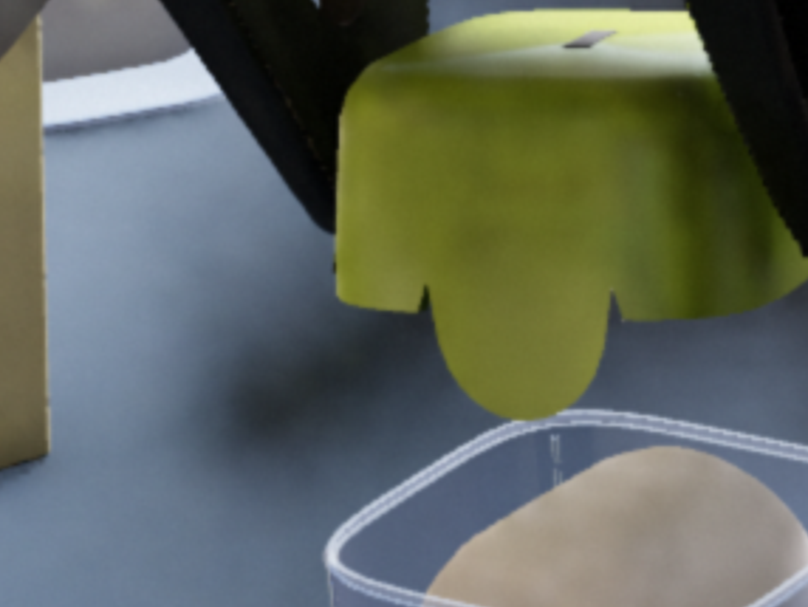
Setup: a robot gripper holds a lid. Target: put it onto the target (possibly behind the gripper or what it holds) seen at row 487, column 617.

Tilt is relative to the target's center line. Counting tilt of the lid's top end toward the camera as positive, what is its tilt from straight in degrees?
-9°
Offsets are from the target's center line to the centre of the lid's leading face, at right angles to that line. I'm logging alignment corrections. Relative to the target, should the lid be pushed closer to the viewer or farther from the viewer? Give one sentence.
It should be pushed farther from the viewer.
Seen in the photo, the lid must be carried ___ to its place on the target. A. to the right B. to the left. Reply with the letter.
A
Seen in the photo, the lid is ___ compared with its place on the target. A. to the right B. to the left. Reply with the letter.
B
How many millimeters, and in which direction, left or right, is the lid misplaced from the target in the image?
0.9 mm, left
